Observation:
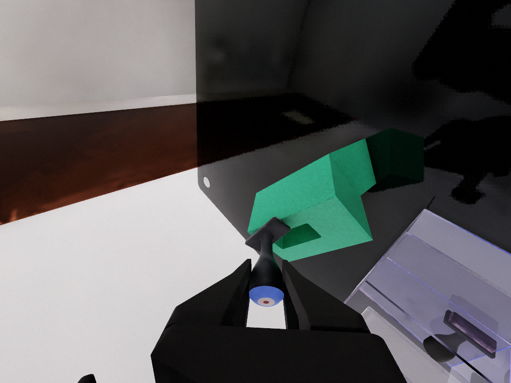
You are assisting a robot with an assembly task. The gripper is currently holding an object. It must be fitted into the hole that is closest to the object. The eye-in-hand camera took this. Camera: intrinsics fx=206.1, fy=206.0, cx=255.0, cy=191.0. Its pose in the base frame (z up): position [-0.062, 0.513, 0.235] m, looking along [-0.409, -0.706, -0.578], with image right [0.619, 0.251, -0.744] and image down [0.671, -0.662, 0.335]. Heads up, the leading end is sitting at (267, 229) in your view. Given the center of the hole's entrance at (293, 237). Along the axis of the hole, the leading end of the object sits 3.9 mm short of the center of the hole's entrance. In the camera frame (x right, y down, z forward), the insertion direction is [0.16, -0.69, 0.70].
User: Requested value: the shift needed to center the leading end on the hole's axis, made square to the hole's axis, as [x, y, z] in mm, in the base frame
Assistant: [19.7, -5.2, -16.9]

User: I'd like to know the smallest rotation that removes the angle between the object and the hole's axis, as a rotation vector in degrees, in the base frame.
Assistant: [7, -4, -6]

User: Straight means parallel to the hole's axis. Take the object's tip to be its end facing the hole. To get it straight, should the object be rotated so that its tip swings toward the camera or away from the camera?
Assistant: Toward the camera

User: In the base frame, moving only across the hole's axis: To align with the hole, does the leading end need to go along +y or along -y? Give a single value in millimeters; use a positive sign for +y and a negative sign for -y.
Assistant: -5

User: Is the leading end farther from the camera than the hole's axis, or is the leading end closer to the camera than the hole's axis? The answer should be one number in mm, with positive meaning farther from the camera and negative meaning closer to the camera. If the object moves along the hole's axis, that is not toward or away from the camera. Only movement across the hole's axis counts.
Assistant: -12

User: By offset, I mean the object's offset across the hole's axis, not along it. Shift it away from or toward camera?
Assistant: Away

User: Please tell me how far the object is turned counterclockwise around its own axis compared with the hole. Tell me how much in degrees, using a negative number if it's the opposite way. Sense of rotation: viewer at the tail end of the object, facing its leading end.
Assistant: +11

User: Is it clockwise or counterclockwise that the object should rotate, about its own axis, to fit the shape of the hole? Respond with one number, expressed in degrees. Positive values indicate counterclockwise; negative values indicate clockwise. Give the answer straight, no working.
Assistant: -11
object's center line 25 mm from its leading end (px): (266, 254)
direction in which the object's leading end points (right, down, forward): [0.06, -0.59, 0.80]
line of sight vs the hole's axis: 56 deg
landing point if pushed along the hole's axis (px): (267, 226)
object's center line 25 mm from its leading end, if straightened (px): (263, 256)
